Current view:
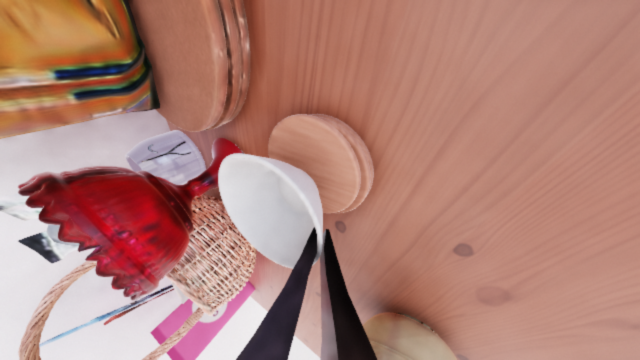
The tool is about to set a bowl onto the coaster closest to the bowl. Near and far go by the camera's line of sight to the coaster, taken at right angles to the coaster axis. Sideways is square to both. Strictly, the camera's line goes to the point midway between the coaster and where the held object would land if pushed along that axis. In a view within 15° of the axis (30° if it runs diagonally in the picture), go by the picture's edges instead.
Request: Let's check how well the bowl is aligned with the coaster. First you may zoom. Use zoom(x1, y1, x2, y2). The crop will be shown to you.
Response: zoom(190, 40, 430, 280)
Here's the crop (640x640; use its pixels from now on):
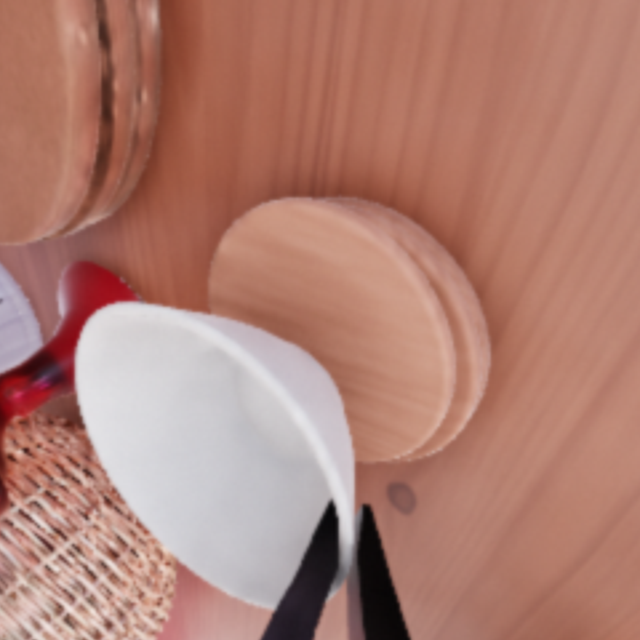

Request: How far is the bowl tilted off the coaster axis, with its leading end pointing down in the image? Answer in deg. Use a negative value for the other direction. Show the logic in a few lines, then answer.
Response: Leading end at (287, 399)
30 mm back along its center line: (218, 455)
If it were straight, that would be at (218, 460)
The difference has a component of 3.8 px up in the image
At about 3.86 px/mm, that's 3.8 / 3.86 = 1.0 mm
Its rear end leans asin(1.0 / 30) = 2° that way, so its leading end points down in the image
Answer: 2

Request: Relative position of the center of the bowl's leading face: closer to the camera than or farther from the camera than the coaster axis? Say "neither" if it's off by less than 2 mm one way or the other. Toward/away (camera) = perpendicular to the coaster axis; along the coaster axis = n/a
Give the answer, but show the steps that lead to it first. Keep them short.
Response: Leading end at (287, 399), coaster at (313, 348)
Gap along the axis ≈ 13.5 mm
Pushed straight on, it lands at (313, 376)
Its miss has a component of 18.3 px farther from the camera
Scale that way ≈ 2.12 px/mm
Offset = 18.3 / 2.12 = 8.6 mm
Answer: Farther

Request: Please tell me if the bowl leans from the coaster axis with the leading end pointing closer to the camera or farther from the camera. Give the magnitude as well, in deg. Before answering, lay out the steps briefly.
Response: If it were straight, the bowl would be seen about 53° from end-on
It's seen about 49° from end-on
Its rear end leans 53 - 49 = 4° closer to the camera, so its leading end points farther from the camera
Answer: 4° farther
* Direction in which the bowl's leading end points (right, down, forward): [0.51, -0.44, 0.74]
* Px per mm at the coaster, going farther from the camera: 2.2
